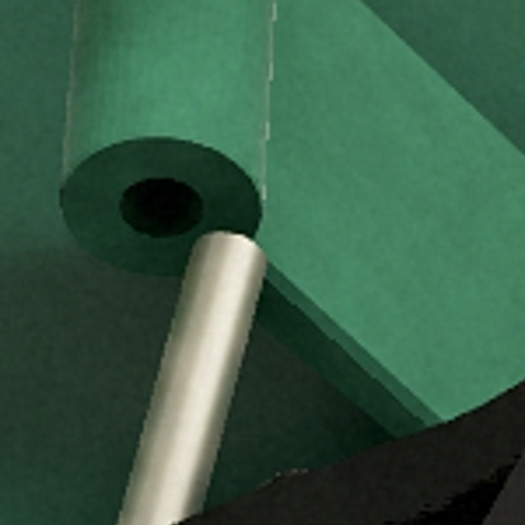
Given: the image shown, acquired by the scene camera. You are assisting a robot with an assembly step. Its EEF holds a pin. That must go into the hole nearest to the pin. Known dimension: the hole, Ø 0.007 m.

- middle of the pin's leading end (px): (231, 251)
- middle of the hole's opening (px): (161, 207)
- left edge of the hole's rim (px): (118, 204)
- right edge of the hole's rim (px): (204, 210)
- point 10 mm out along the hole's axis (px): (155, 296)
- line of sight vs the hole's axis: 45.6°
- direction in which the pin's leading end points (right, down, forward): [0.25, -0.76, 0.60]
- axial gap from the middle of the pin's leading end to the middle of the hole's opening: 6.3 mm
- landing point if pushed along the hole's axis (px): (234, 195)
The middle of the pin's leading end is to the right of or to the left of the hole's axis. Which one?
right
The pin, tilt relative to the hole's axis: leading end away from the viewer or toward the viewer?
toward
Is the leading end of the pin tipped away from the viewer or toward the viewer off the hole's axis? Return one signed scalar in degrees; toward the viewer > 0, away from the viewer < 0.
+6.7
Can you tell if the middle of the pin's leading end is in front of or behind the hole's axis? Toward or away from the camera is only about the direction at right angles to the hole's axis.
in front
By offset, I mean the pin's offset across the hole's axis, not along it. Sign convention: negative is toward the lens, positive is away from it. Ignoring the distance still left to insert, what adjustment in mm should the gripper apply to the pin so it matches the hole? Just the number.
2.0
